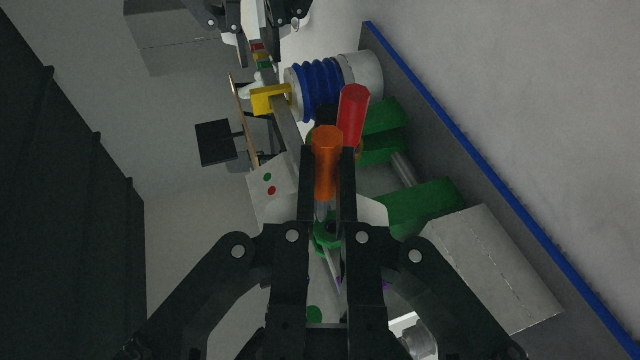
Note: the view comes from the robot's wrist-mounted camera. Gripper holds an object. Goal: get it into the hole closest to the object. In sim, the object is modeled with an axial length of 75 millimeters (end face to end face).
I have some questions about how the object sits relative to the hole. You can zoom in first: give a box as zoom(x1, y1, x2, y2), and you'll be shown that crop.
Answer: zoom(280, 170, 380, 270)
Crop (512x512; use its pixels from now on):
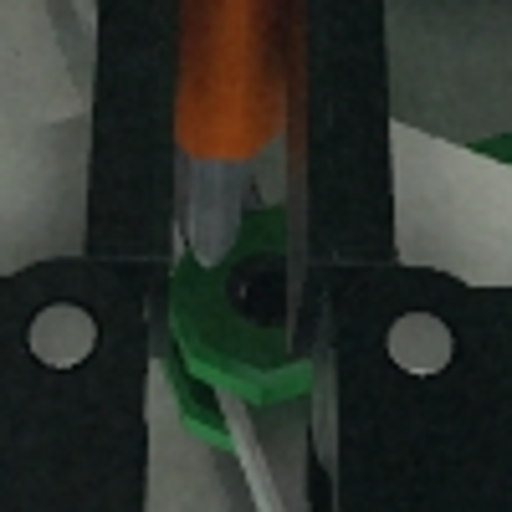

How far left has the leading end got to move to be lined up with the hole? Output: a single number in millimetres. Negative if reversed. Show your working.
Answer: Leading end at (210, 256), hole at (267, 289)
Gap along the axis ≈ 12.4 mm
Pushed straight in, it lands at (204, 302)
Its miss has a component of 60.1 px left
Scale that way ≈ 7.94 px/mm
Offset = 60.1 / 7.94 = 7.6 mm
=> -7.6

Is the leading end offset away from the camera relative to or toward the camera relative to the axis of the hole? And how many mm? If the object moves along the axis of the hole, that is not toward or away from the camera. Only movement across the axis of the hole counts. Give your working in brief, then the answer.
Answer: Leading end at (210, 256), hole at (267, 289)
Gap along the axis ≈ 12.4 mm
Pushed straight in, it lands at (204, 302)
Its miss has a component of 23.3 px toward the camera
Scale that way ≈ 7.18 px/mm
Offset = 23.3 / 7.18 = 3.2 mm
=> toward, 3.2 mm
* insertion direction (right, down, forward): [-0.05, 0.57, 0.82]
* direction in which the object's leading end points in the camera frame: [-0.03, 0.57, 0.82]
